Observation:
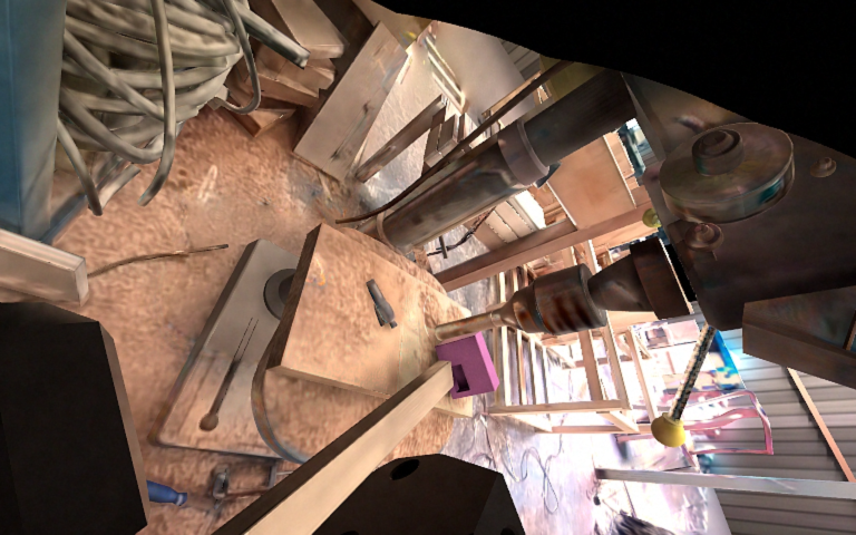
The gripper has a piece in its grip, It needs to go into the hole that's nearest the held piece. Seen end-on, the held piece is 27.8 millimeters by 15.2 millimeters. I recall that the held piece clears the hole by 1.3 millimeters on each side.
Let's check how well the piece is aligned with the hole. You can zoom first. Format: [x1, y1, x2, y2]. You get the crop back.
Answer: [370, 330, 490, 450]
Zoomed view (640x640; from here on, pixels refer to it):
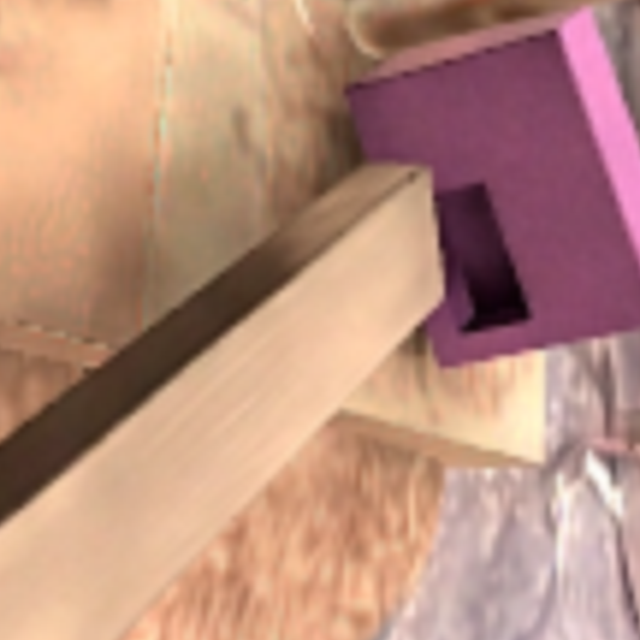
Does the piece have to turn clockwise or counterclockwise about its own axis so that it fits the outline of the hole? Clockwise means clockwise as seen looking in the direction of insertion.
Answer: Counterclockwise
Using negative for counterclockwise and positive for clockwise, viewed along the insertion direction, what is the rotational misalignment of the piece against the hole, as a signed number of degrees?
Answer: +13°
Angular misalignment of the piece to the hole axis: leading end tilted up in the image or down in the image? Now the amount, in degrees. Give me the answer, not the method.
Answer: 0 degrees
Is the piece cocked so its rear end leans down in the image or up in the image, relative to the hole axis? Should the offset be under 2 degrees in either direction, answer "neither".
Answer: neither
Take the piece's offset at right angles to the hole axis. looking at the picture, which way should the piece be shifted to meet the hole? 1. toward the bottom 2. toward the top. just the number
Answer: 1
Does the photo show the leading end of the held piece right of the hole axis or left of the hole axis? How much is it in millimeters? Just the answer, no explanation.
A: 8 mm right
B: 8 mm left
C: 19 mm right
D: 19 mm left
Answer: B
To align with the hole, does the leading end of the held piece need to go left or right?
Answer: Right
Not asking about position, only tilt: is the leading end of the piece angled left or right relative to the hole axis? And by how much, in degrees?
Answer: Right, 1 degree
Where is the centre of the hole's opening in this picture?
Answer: x=471, y=259
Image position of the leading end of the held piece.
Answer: x=404, y=229
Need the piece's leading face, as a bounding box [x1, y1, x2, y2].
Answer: [362, 162, 446, 297]
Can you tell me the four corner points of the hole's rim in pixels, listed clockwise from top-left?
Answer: x=412, y=199, x=484, y=181, x=532, y=320, x=458, y=335
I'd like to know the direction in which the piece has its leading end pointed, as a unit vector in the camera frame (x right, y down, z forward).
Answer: [0.43, -0.04, 0.90]
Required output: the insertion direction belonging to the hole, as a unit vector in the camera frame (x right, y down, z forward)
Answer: [0.42, -0.03, 0.91]
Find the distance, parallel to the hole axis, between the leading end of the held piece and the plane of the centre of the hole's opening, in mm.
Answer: Hard to tell from this far: about 2 to 42 mm. A closer look would help.
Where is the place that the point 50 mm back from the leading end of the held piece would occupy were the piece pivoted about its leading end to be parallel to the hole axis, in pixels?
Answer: x=303, y=323
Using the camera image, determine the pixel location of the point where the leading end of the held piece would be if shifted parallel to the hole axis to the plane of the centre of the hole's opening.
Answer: x=435, y=200
